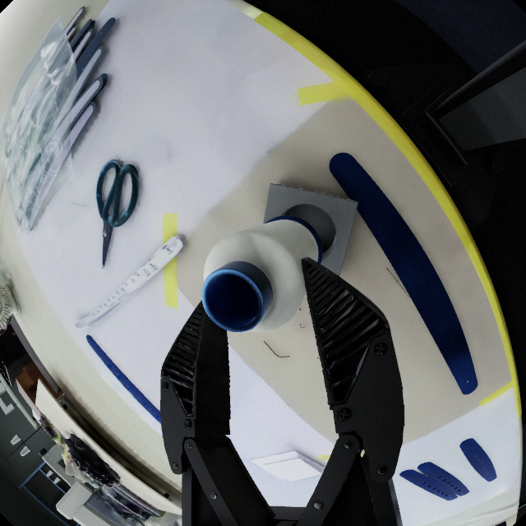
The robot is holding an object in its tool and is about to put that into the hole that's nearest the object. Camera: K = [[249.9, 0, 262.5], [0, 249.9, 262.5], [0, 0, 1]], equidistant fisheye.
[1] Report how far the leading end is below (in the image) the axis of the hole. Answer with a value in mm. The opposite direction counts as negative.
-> 7.3
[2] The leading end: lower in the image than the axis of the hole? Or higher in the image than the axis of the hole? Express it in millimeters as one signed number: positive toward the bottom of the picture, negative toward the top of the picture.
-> 7.3
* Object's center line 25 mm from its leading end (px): [280, 257]
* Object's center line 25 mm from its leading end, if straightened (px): [281, 259]
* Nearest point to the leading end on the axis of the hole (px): [300, 243]
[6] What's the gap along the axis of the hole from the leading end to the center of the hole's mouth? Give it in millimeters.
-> Unclear from nearly end-on: roughly 27 to 52 mm. A look from the side would help.
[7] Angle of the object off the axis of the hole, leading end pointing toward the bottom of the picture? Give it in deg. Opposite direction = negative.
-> 3
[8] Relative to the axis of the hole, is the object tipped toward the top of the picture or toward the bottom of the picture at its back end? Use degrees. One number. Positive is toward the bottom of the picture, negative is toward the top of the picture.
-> -3
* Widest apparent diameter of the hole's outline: 62 px
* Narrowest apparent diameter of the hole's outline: 61 px
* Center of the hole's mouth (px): [304, 235]
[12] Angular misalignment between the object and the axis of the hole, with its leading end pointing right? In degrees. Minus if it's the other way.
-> 2
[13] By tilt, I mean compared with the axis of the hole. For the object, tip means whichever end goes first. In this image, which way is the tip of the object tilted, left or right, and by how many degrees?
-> Right, 2 degrees
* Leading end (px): [287, 250]
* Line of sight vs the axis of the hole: 12 degrees
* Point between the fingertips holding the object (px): [257, 273]
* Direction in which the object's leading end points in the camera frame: [0.30, -0.23, 0.93]
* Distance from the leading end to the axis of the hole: 12.9 mm
